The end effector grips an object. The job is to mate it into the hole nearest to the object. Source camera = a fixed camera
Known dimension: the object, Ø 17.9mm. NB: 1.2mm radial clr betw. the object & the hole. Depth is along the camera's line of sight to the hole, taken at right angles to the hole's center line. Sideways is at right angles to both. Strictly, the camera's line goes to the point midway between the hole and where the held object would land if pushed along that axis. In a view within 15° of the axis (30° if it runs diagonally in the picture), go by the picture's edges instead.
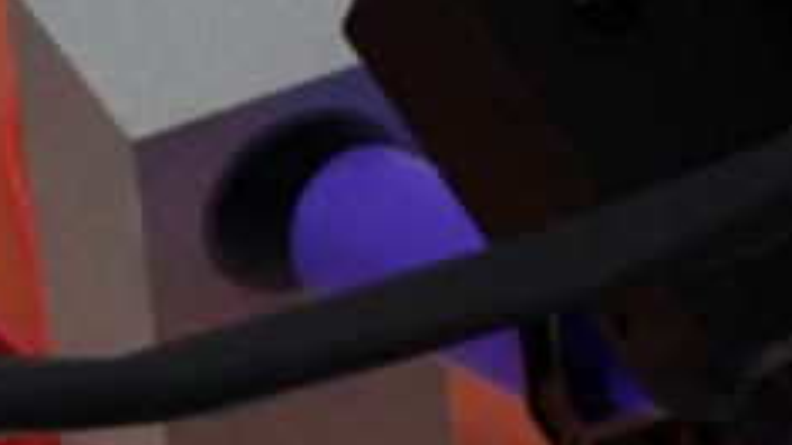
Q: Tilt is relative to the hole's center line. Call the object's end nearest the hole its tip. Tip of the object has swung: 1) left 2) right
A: 1
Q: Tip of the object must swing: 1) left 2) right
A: 2
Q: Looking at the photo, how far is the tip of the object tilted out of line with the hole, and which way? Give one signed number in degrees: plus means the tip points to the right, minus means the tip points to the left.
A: -16°
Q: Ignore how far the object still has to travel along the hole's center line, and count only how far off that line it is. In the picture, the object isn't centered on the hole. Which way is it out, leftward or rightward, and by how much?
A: Rightward, 2.9 mm
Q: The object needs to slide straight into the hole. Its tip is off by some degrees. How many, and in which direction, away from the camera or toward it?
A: 9 degrees, away from the camera.
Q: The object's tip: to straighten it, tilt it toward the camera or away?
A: Toward, by 9°.
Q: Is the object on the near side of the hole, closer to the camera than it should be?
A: No
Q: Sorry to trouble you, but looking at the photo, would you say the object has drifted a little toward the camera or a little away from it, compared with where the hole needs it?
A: away
